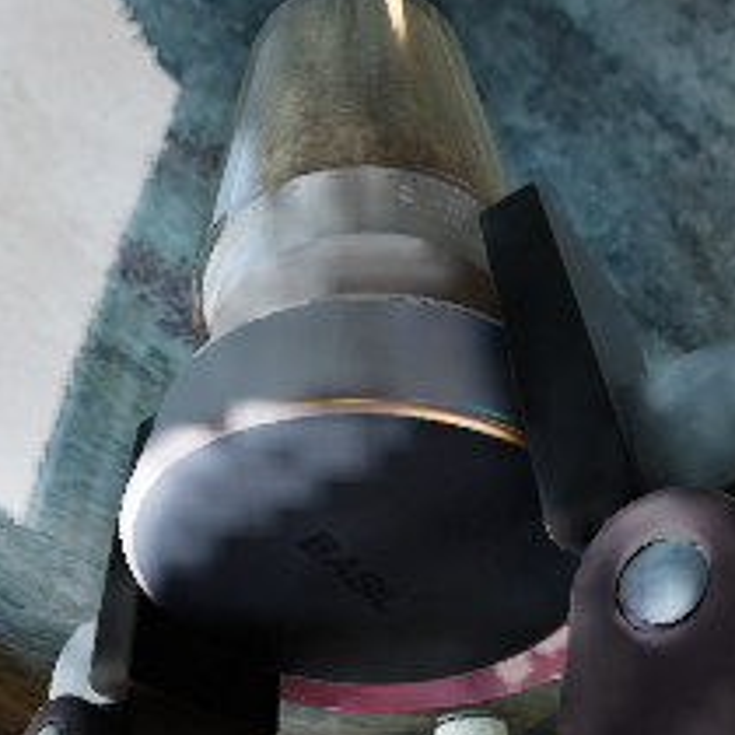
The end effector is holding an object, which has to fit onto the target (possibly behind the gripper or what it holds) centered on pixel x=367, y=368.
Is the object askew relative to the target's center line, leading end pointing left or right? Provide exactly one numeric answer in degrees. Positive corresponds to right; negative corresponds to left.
2
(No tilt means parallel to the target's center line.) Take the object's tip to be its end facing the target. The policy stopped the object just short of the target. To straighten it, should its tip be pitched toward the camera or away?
Its tip should be pitched toward the camera.
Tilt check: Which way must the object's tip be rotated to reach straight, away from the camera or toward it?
The tip must be rotated 6° toward the camera.
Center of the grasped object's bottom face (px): [373, 469]
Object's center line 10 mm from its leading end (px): [372, 546]
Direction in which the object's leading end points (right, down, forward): [0.03, -0.47, 0.88]
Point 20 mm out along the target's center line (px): [370, 513]
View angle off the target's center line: 46°
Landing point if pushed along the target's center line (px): [370, 370]
